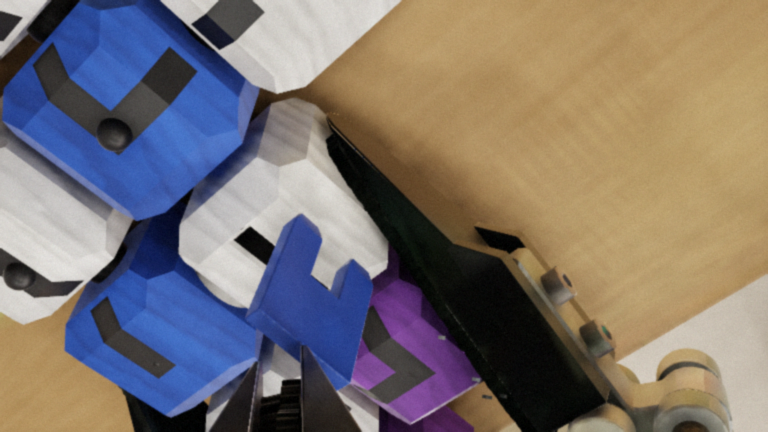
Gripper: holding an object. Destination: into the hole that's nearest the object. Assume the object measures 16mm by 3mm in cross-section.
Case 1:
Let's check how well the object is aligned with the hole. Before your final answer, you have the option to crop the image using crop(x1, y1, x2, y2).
crop(170, 110, 490, 430)
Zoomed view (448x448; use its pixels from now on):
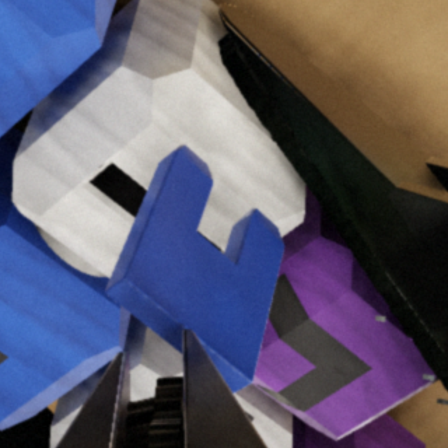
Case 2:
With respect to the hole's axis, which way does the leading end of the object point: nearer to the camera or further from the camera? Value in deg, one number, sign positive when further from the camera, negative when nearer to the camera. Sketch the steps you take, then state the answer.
If it were straight, the object would be seen about 37° from end-on
It's seen about 39° from end-on
Its tail end leans 39 - 37 = 2° further from the camera, so its leading end points nearer to the camera
Answer: -2
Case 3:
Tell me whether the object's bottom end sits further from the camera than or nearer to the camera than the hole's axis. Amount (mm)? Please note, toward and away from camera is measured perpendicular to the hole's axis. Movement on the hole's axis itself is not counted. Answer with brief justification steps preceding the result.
Leading end at [228, 188], hole at [156, 219]
Gap along the axis ≈ 3.6 mm
Pushed straight in, it lands at [230, 168]
Its miss has a component of 60.6 px nearer to the camera
Scale that way ≈ 7.21 px/mm
Offset = 60.6 / 7.21 = 8.4 mm
Answer: Nearer, 8.4 mm
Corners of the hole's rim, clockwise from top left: [88, 184], [112, 165], [221, 252], [198, 270]
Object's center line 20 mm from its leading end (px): [185, 321]
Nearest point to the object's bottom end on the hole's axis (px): [152, 239]
